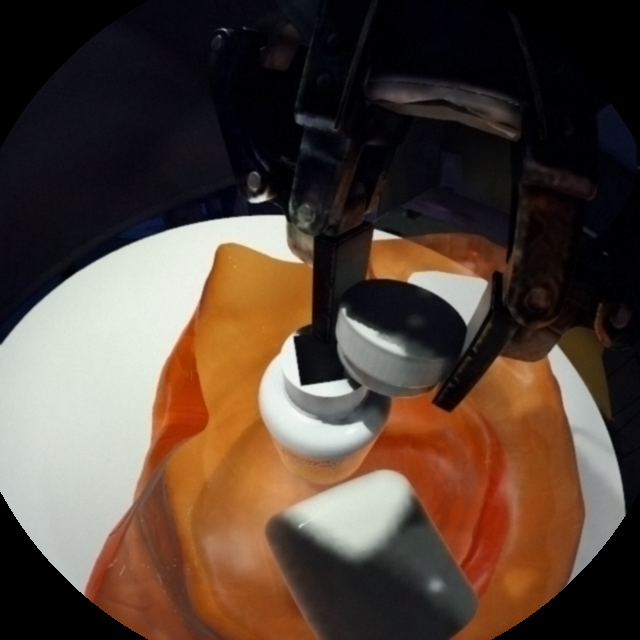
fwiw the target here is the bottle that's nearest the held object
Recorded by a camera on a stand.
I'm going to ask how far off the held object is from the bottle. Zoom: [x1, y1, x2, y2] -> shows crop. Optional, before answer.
[250, 130, 600, 480]
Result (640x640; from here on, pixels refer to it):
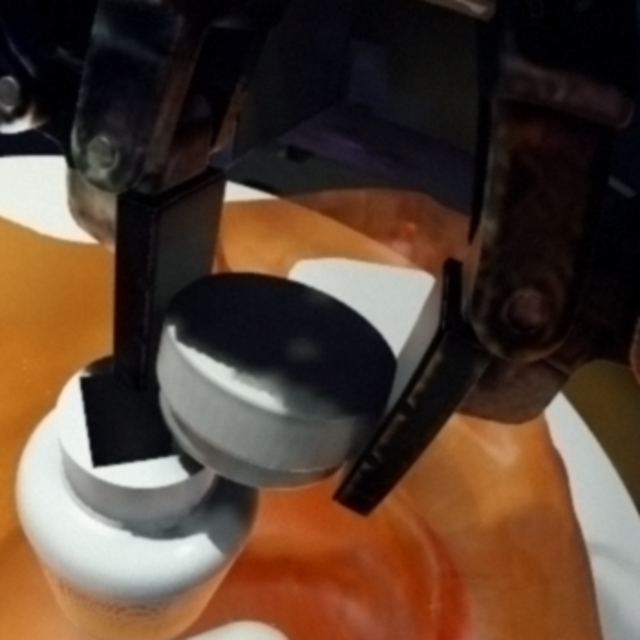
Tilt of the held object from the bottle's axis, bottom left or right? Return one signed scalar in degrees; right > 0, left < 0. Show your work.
Bottom at (259, 407)
10 mm back along its center line: (276, 364)
If it were straight, that would be at (272, 368)
The difference has a component of 3.5 px right
At about 5.96 px/mm, that's 3.5 / 5.96 = 0.6 mm
Its top leans asin(0.6 / 10) = 3° that way, so its bottom points left
So: -3
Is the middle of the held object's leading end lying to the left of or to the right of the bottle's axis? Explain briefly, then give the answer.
Bottom at (259, 407), bottle at (142, 411)
Gap along the axis ≈ 4.0 mm
Pushed straight on, it lands at (254, 421)
Its miss has a component of 112.7 px right
Scale that way ≈ 5.45 px/mm
Offset = 112.7 / 5.45 = 20.7 mm
So: right
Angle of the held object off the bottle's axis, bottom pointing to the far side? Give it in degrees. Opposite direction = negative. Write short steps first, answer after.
If it were straight, the held object would be seen about 42° from end-on
It's seen about 51° from end-on
Its top leans 51 - 42 = 9° to the far side, so its bottom points to the near side
So: -9
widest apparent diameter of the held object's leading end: 200 px
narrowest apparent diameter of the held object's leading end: 132 px
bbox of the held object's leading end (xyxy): [160, 346, 351, 489]
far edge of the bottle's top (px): (161, 352)
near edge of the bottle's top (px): (118, 486)
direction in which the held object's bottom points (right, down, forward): [-0.10, 0.80, 0.59]
